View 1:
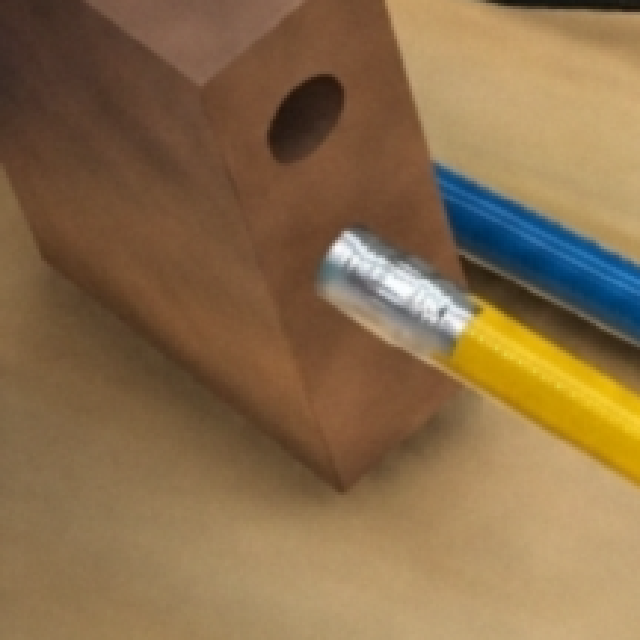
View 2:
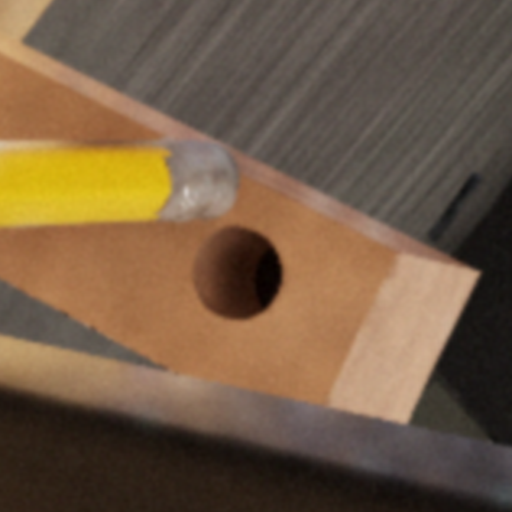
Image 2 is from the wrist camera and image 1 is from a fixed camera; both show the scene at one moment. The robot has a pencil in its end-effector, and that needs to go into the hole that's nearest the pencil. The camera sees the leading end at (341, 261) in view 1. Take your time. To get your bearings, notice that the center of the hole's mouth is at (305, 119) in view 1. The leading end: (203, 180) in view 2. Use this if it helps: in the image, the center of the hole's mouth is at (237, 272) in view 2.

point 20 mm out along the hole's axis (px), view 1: (453, 228)
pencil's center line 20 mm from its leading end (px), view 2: (109, 182)
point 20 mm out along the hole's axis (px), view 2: (186, 264)
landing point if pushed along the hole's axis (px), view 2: (233, 188)
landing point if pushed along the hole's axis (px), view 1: (255, 196)

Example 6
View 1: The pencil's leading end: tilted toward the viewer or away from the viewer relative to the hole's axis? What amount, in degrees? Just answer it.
11° toward

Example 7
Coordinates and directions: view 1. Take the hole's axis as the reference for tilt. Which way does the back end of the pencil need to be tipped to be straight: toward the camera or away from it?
The back end needs to be tipped toward the camera.

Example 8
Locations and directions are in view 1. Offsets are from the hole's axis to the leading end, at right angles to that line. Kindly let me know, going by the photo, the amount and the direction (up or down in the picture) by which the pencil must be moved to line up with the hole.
Up, 8 mm

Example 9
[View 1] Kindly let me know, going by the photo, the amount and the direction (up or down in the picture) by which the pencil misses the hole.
Down, 8 mm
